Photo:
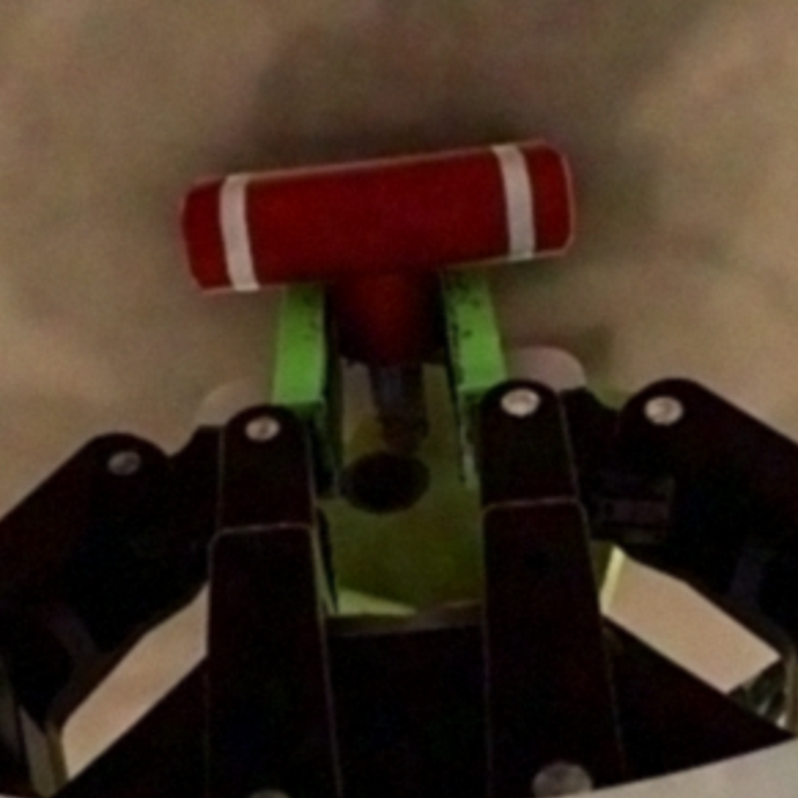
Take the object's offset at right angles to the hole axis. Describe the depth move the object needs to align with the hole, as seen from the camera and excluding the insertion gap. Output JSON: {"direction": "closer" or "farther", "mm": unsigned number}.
{"direction": "closer", "mm": 4}
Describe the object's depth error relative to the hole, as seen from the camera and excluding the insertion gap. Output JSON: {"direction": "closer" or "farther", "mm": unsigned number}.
{"direction": "farther", "mm": 4}
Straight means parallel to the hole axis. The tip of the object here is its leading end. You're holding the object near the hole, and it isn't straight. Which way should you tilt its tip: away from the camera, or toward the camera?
away
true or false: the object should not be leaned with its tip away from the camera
false
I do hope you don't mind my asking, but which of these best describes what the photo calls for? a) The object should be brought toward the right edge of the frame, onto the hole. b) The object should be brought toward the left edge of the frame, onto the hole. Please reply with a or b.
b
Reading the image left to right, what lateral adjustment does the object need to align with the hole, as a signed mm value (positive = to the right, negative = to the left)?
-5 mm
